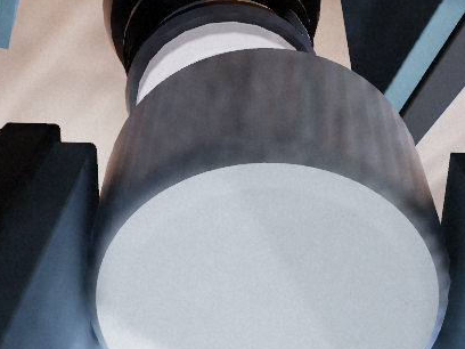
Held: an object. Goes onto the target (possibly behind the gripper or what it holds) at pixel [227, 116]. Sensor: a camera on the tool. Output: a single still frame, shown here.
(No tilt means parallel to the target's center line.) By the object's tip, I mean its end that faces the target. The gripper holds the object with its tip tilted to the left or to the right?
The tip is tilted to the right.
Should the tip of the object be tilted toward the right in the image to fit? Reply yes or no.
no
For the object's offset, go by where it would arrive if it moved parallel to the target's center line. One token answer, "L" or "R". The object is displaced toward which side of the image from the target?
R
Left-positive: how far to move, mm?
2 mm
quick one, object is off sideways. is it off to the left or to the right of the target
to the right
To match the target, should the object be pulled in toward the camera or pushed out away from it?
Pulled in
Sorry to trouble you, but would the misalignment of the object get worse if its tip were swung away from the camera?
Yes
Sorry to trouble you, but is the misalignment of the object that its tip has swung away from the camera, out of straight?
Yes
